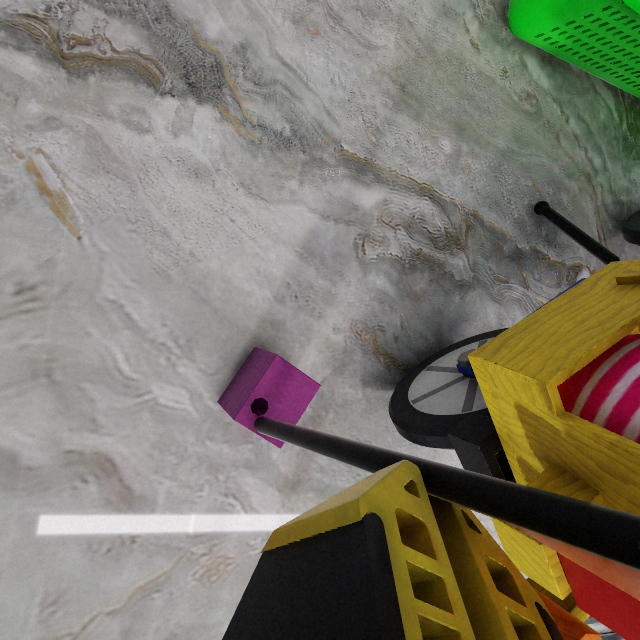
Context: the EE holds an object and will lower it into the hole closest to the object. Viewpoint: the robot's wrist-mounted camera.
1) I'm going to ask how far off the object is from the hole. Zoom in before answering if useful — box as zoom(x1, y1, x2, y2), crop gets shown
zoom(190, 370, 290, 470)
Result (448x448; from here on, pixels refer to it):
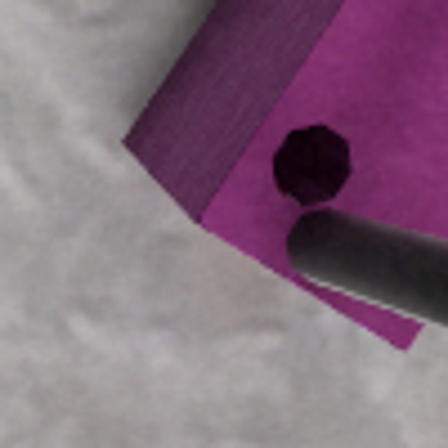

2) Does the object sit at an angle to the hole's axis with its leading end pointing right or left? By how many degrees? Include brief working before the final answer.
Leading end at x=314, y=242
30 mm back along its center line: x=410, y=273
If it were straight, that would be at x=390, y=311
The difference has a component of 21.4 px right
At about 9.24 px/mm, that's 21.4 / 9.24 = 2.3 mm
Its back end leans asin(2.3 / 30) = 4° that way, so its leading end points left
Final answer: left, 4°

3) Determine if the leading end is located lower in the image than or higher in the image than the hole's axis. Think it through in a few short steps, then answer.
Leading end at x=314, y=242, hole at x=312, y=165
Gap along the axis ≈ 3.1 mm
Pushed straight in, it lands at x=307, y=236
Its miss has a component of 71.0 px down in the image
Scale that way ≈ 8.36 px/mm
Offset = 71.0 / 8.36 = 8.5 mm
Final answer: lower

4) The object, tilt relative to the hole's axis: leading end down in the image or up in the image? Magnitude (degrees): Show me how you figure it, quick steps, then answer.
Leading end at x=314, y=242
30 mm back along its center line: x=410, y=273
If it were straight, that would be at x=390, y=311
The difference has a component of 35.4 px up in the image
At about 9.51 px/mm, that's 35.4 / 9.51 = 3.7 mm
Its back end leans asin(3.7 / 30) = 7° that way, so its leading end points down in the image
Final answer: down, 7°
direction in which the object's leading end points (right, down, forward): [-0.45, 0.09, 0.89]
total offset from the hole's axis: 8.5 mm
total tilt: 8°
